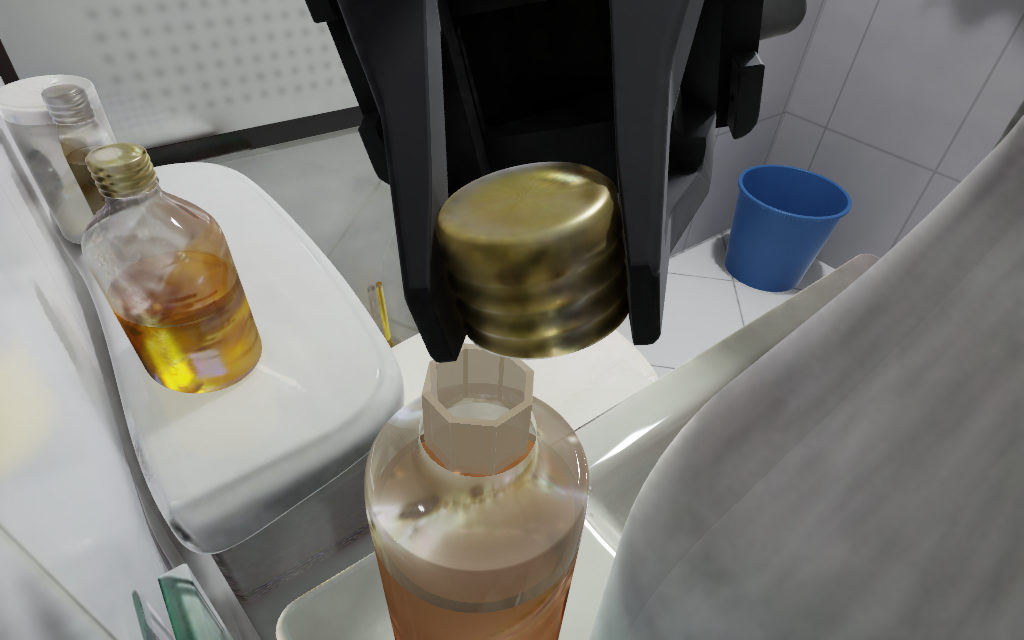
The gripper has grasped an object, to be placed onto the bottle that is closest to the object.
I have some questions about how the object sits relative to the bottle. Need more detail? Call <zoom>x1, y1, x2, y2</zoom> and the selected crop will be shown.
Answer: <zoom>310, 120, 720, 530</zoom>
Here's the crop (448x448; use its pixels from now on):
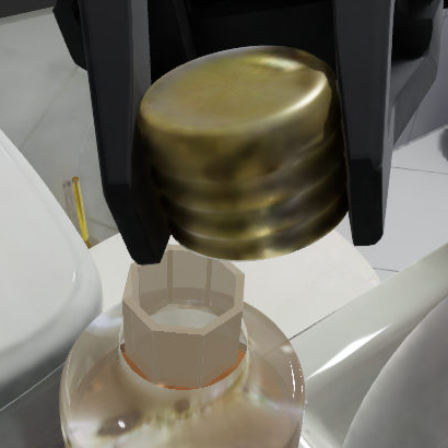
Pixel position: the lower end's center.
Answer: (257,200)
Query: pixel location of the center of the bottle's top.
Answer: (185,286)
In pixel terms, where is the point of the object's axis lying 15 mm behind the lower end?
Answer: (238,104)
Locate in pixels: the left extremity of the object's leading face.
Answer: (167,212)
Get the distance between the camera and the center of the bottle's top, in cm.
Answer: 10.9 cm
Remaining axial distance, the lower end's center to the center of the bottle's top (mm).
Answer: 21.8 mm
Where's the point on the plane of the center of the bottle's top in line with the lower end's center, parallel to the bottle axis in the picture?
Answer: (245,303)
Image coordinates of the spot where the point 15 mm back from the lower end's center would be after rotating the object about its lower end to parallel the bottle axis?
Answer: (268,107)
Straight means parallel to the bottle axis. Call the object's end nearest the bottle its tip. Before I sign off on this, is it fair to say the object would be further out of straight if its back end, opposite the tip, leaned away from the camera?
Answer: Yes
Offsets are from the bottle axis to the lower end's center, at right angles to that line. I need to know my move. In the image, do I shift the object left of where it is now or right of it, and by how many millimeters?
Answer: Left of it, 10.0 mm
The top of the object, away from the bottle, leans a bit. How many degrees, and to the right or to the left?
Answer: 14.7° to the left
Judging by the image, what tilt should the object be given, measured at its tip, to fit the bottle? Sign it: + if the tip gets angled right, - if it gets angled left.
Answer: -14.7°
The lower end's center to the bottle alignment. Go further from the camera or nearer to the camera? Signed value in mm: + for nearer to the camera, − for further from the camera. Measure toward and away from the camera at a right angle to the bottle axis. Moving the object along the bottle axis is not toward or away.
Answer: -2.8
